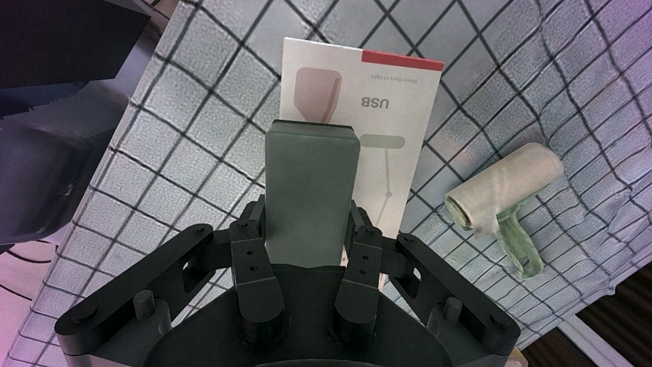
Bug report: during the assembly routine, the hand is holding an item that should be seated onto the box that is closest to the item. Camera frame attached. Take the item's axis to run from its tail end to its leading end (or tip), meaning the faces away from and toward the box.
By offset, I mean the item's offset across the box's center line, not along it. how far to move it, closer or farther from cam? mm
farther, 13.7 mm

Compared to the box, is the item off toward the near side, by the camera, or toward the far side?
Toward the near side, 13.7 mm.

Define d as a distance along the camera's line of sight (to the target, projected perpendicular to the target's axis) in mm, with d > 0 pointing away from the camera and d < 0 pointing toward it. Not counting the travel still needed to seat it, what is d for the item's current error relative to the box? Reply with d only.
-13.7

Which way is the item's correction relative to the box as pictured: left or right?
Right

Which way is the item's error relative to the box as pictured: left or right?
Left

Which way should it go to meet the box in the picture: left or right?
Right

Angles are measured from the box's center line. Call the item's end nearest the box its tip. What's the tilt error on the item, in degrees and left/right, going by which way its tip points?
5° right

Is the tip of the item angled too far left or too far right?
Too far right

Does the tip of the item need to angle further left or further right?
Further left
